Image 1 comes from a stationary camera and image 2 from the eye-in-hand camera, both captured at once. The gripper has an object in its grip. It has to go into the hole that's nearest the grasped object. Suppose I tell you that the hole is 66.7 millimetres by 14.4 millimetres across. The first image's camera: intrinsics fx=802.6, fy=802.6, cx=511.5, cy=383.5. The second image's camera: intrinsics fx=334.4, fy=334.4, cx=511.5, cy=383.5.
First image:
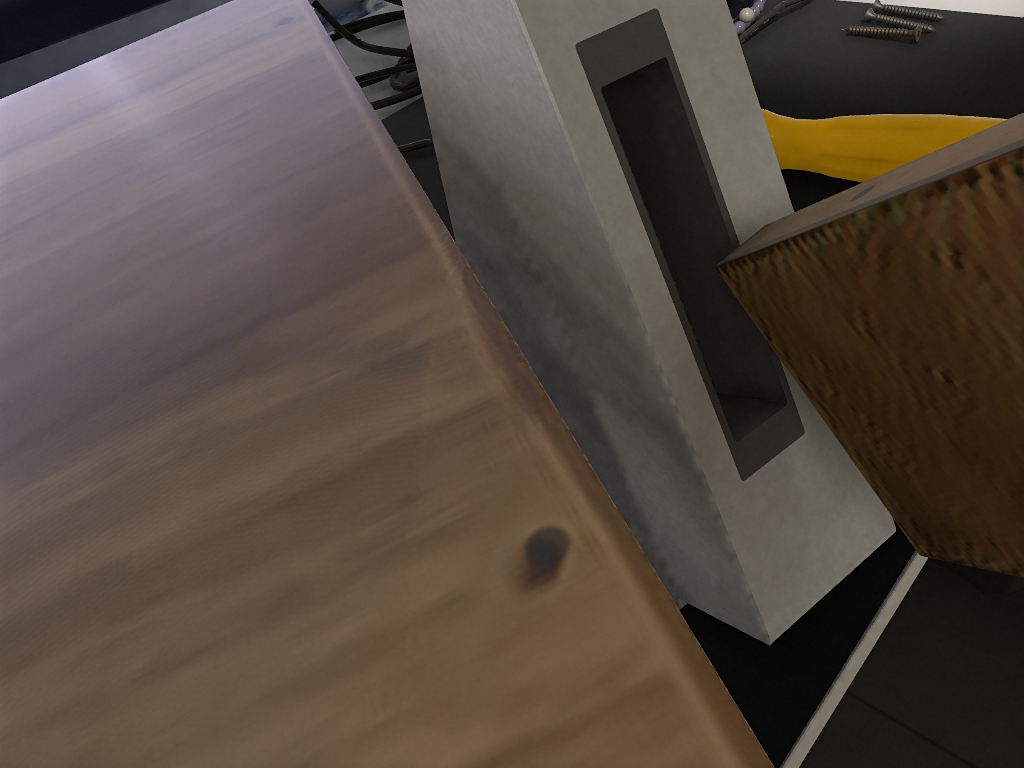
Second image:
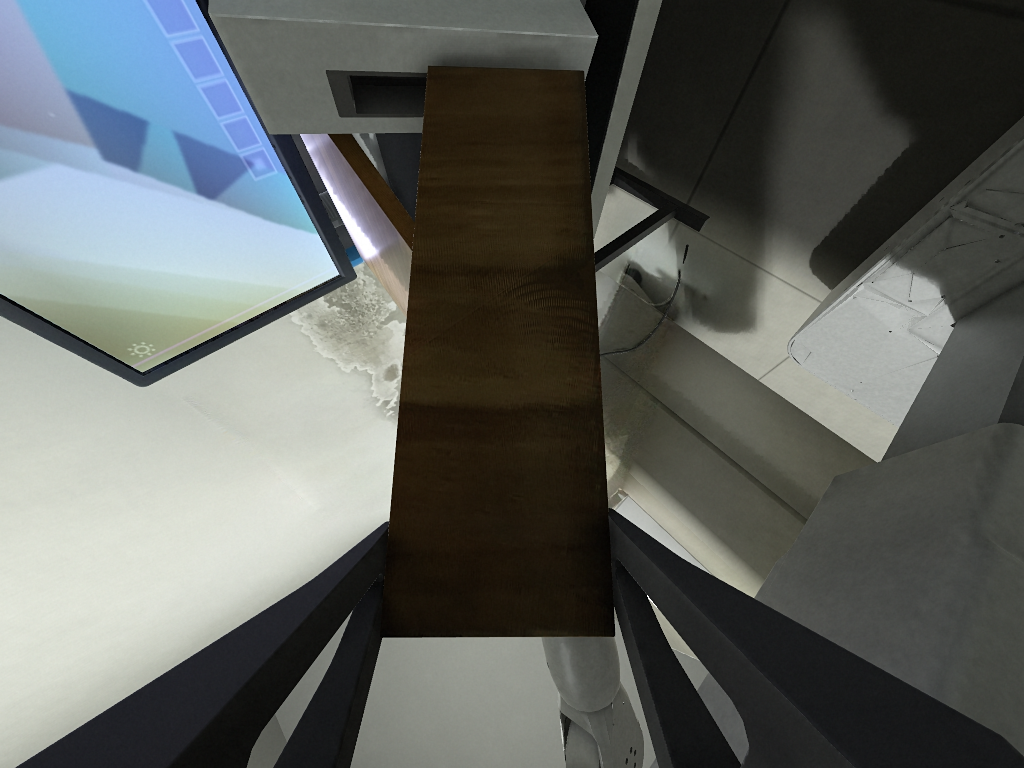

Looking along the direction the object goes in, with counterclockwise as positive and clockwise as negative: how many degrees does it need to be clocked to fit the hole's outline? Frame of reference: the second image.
-8°
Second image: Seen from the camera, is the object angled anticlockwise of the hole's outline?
Yes
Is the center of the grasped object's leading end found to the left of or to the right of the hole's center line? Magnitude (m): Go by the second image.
right, 0.0337 m
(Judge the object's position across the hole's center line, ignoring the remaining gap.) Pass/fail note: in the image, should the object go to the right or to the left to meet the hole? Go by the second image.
To the left
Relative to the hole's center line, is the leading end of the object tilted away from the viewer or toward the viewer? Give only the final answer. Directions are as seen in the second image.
toward
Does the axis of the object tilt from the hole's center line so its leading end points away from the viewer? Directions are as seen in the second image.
no
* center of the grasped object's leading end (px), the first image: (843, 393)
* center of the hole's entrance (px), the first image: (702, 260)
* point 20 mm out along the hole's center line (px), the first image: (790, 254)
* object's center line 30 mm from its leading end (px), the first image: (979, 384)
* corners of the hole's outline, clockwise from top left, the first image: (599, 87), (666, 56), (788, 404), (735, 443)
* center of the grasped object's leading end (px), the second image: (506, 84)
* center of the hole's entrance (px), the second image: (429, 96)
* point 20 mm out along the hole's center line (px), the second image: (437, 127)
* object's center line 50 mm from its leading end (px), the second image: (505, 180)
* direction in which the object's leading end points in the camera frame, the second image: [0.01, -0.97, 0.23]
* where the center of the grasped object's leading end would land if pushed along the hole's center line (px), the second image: (500, 69)
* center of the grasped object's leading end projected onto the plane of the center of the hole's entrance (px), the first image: (798, 387)
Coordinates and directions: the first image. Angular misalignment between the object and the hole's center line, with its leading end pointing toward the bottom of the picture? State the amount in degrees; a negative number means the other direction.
8
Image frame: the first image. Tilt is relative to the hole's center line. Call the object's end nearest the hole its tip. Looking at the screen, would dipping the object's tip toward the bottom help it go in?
No
